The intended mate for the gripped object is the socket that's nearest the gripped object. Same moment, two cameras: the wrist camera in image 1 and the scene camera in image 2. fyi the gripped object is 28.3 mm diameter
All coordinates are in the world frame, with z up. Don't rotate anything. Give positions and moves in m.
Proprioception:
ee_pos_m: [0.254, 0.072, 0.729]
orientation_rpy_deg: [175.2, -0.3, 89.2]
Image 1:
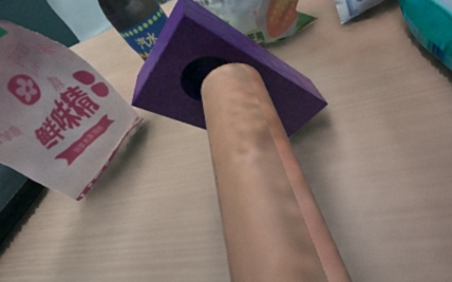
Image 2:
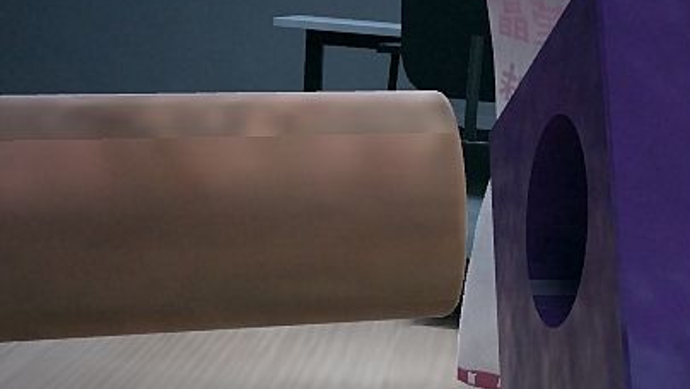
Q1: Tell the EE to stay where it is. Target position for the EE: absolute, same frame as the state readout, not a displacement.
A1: [0.254, 0.072, 0.729]
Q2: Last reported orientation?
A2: [175.2, -0.3, 89.2]
